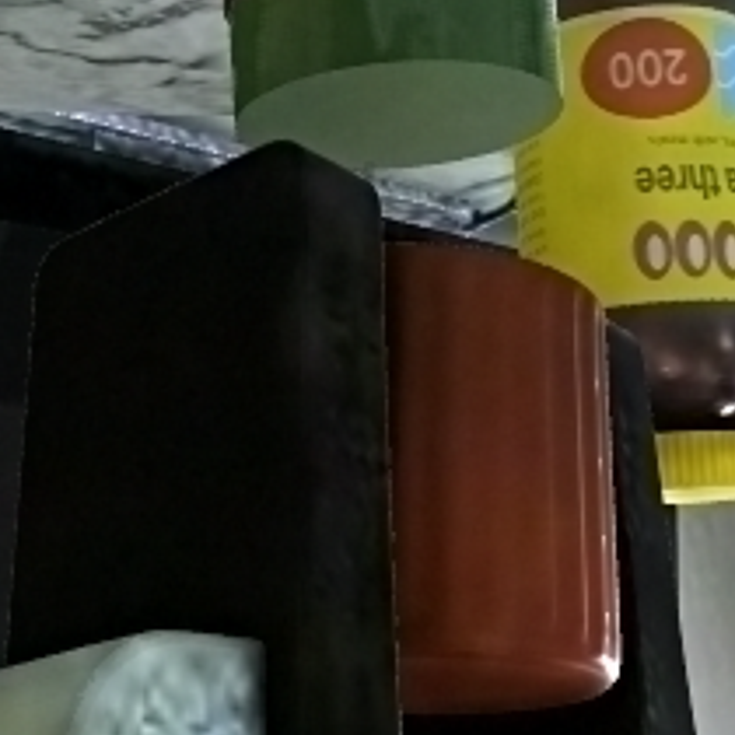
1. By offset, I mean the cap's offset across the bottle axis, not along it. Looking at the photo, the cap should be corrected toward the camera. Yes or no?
Yes
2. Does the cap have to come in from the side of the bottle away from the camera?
Yes
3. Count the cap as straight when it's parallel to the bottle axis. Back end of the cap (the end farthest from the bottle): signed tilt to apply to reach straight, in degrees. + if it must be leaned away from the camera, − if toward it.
10°
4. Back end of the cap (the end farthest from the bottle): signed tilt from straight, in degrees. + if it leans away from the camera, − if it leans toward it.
-10°
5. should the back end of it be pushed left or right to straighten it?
right
